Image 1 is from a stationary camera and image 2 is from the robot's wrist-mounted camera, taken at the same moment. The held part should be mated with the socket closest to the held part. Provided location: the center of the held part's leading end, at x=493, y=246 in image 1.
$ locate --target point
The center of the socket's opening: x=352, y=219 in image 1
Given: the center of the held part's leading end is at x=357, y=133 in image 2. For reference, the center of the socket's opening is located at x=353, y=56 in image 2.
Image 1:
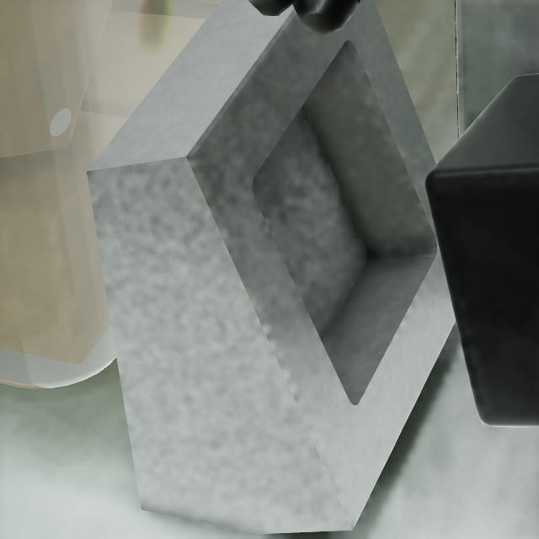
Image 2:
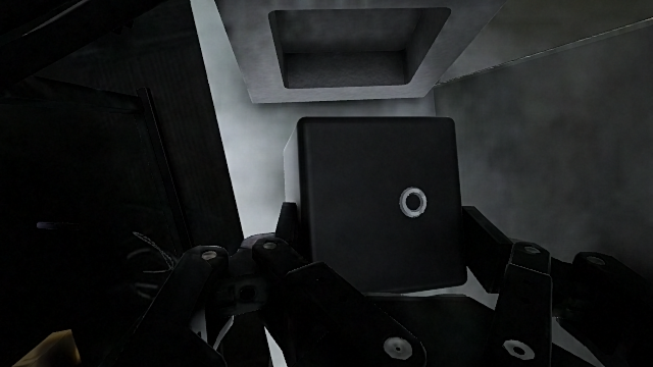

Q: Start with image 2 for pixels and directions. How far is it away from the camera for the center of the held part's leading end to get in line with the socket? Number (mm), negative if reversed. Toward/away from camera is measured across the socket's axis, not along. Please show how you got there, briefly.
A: Image 2: leading end at x=357, y=133, socket at x=353, y=56
Image 1: leading end at x=493, y=246, socket at x=352, y=219
Let g be the gap along the axis, d the offset away from image 2's camera, and s the offset to the right in image 2
s ≈ -1.0 mm
In image 2 it looks 38.4 mm out along the axis: 0.88 g + 0.47 d = 38.4
In image 1 it looks 11.6 mm across the axis (down is positive): 0.75 d - 0.66 s = 11.6
Solving: g = 35.8 mm, d = 14.6 mm
Final answer: -14.6

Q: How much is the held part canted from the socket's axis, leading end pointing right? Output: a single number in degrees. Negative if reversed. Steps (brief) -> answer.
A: Leading end at x=357, y=133
50 mm back along its center line: x=365, y=228
If it were straight, that would be at x=365, y=228
The difference has a component of 0.7 px left
At about 1.96 px/mm, that's 0.7 / 1.96 = 0.4 mm
Its back end leans asin(0.4 / 50) = 0° that way
Final answer: 0

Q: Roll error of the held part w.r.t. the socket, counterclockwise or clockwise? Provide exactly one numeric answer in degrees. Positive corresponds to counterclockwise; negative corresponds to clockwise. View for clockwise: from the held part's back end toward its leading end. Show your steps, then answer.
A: Across its leading end, its midline runs from x=287, y=133 to x=421, y=132
Matched to the socket, that would run from x=286, y=136 to x=427, y=129
So it's rolled about 10° clockwise
Final answer: -10

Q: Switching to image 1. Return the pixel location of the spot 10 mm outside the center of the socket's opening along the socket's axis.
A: x=385, y=215

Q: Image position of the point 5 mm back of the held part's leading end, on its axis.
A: x=511, y=246

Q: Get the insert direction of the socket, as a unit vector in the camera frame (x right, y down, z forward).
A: [-0.86, 0.10, 0.49]

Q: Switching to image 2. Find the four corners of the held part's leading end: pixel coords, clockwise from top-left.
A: x=299, y=114, x=461, y=115, x=394, y=144, x=278, y=146

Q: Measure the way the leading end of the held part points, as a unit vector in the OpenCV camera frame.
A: [-0.07, -1.00, 0.07]

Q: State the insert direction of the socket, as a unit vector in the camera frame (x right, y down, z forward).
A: [-0.07, -0.99, 0.15]

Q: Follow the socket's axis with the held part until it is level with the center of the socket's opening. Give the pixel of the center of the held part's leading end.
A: x=352, y=69

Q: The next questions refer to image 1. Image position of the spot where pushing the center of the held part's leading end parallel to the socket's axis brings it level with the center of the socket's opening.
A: x=372, y=260

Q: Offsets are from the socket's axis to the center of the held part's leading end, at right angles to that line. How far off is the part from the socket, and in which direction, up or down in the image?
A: 11.5 mm down

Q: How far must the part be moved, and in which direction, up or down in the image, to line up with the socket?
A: 11.5 mm up
